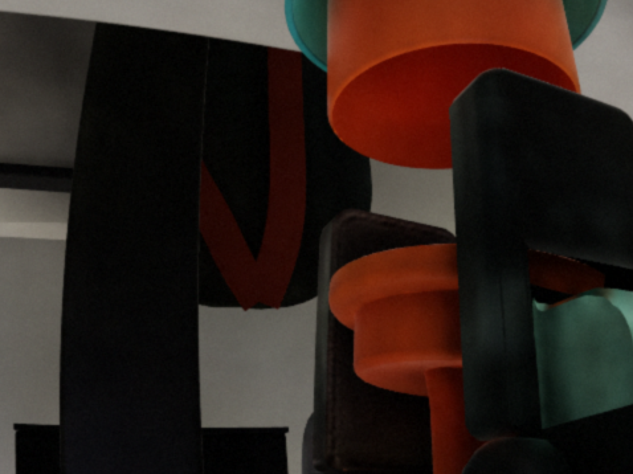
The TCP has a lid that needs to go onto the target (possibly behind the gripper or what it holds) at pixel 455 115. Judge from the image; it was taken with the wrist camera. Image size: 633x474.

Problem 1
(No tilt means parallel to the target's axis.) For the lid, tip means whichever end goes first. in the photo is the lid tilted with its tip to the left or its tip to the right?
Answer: right
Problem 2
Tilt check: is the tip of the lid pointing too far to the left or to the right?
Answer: right
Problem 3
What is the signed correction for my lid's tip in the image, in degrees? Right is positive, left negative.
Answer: -8°
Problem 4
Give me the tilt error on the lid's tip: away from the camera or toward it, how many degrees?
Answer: Away from the camera, 2°
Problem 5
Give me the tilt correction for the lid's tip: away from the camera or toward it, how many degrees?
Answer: Toward the camera, 2°
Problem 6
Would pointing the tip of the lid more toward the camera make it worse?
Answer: No
